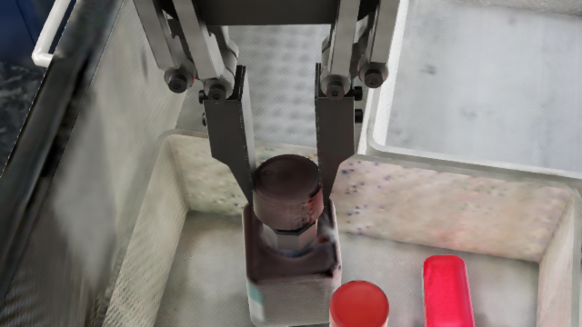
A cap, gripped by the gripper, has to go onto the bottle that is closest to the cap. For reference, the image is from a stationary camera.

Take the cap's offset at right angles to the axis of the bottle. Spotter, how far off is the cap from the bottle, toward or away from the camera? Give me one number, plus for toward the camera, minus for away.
+2 mm
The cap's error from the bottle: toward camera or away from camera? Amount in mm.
Toward camera, 2 mm.
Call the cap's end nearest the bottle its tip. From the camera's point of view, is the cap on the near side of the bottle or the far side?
The near side.
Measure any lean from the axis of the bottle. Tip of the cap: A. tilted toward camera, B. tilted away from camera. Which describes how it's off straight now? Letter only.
A
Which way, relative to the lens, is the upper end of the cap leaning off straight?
Away from the lens
